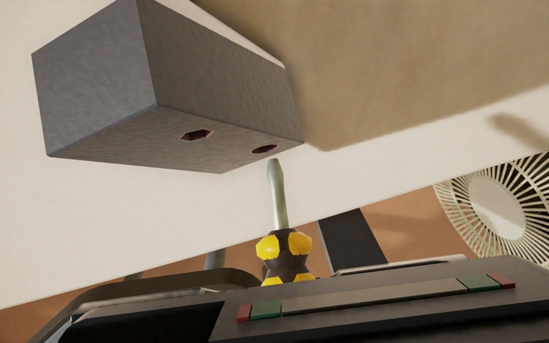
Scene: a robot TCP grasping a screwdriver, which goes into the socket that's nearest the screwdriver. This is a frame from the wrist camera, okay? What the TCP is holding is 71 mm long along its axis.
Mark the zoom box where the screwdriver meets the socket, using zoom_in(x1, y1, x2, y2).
zoom_in(170, 100, 330, 260)
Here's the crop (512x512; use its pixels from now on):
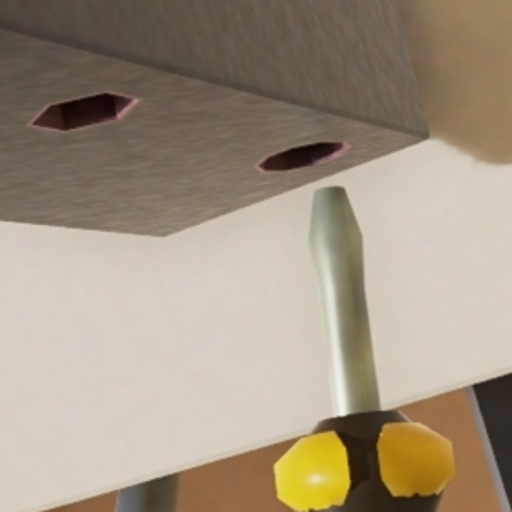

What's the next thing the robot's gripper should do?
Tilt the screwdriver's tail end 5.9 degrees to the right, pivoting on its leading end. Move the screwdriver 1.7 mm to the left. Then slide it straight in.
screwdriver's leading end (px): (329, 190)
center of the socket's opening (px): (303, 156)
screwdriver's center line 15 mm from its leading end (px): (349, 342)
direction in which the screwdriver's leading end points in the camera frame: [-0.13, -0.97, 0.22]
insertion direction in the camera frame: [-0.23, -0.95, 0.19]
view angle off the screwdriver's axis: 75.6 degrees
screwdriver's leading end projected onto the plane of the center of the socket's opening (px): (320, 153)
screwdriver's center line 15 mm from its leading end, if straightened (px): (365, 340)
